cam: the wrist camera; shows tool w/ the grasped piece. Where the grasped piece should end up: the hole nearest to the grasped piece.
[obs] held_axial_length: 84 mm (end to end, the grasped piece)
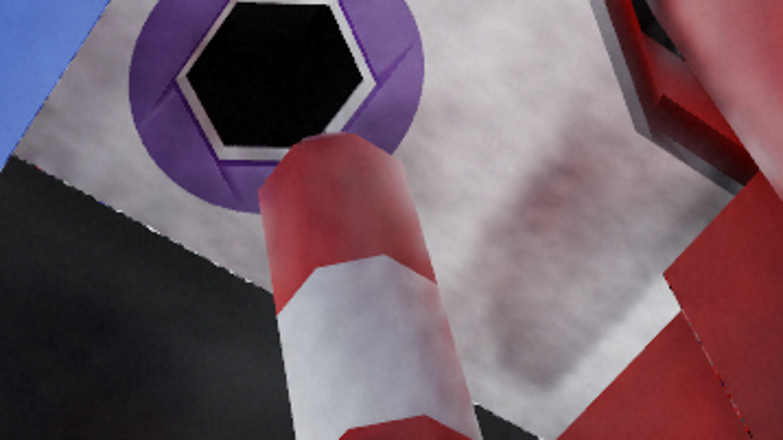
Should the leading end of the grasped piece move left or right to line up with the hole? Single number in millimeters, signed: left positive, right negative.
3.0
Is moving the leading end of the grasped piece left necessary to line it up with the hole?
yes
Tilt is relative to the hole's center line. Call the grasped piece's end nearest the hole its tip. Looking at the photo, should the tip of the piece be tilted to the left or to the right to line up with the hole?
To the left.
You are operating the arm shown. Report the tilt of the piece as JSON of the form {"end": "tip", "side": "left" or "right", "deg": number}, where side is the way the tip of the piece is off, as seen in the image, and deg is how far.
{"end": "tip", "side": "right", "deg": 2}
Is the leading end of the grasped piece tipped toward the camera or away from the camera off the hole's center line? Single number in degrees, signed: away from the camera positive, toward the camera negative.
-1
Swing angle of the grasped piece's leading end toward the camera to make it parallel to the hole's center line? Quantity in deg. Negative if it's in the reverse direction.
-1
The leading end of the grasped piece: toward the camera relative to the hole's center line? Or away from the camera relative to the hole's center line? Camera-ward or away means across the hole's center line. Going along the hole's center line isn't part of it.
away
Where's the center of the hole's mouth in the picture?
(276, 84)
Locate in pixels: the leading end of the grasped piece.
(324, 159)
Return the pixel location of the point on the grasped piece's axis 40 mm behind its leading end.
(372, 377)
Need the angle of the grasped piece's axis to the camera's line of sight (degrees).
31 degrees
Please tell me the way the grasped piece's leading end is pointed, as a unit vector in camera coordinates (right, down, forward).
[-0.04, -0.65, 0.76]
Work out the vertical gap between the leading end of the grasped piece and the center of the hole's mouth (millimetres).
5.7 mm
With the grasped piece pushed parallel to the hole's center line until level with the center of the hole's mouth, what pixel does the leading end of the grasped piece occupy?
(317, 135)
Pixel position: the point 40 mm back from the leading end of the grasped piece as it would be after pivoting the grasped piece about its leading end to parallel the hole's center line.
(382, 368)
